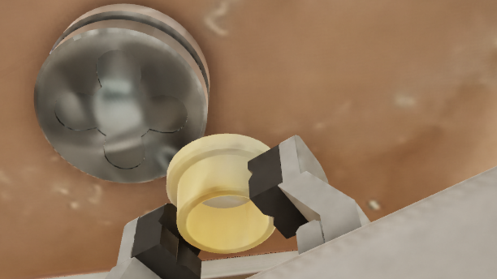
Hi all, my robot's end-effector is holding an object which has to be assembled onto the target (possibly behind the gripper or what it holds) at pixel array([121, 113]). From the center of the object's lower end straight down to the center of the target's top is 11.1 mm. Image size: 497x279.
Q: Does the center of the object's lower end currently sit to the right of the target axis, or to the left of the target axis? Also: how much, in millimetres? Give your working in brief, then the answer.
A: Leading end at (225, 177), target at (121, 113)
Gap along the axis ≈ 11.1 mm
Pushed straight on, it lands at (224, 159)
Its miss has a component of 109.0 px to the right
Scale that way ≈ 3.37 px/mm
Offset = 109.0 / 3.37 = 32.3 mm
Answer: right, 32.3 mm
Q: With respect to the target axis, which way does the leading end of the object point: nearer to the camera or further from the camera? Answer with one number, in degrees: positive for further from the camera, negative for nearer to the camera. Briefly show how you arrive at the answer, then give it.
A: Leading end at (225, 177)
10 mm back along its center line: (226, 202)
If it were straight, that would be at (225, 196)
The difference has a component of 6.5 px further from the camera
At about 3.02 px/mm, that's 6.5 / 3.02 = 2.2 mm
Its back end leans asin(2.2 / 10) = 13° that way, so its leading end points nearer to the camera
Answer: -13
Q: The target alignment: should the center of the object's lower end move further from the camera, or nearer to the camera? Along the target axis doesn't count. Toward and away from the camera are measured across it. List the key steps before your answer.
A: Leading end at (225, 177), target at (121, 113)
Gap along the axis ≈ 11.1 mm
Pushed straight on, it lands at (224, 159)
Its miss has a component of 28.5 px further from the camera
Scale that way ≈ 2.94 px/mm
Offset = 28.5 / 2.94 = 9.7 mm
Answer: nearer
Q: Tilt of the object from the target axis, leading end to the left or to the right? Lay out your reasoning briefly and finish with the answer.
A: Leading end at (225, 177)
10 mm back along its center line: (226, 202)
If it were straight, that would be at (225, 196)
The difference has a component of 2.8 px to the right
At about 3.58 px/mm, that's 2.8 / 3.58 = 0.8 mm
Its back end leans asin(0.8 / 10) = 5° that way, so its leading end points to the left
Answer: left
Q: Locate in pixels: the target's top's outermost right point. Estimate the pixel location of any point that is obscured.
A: (206, 127)
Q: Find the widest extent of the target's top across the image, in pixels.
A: 178 px
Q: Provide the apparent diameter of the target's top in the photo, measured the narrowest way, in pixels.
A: 153 px
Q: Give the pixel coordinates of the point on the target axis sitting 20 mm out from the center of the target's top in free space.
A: (109, 145)
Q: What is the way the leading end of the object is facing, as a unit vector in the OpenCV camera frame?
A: [-0.10, -0.68, 0.72]
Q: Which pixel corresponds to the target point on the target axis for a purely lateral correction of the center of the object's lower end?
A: (115, 130)
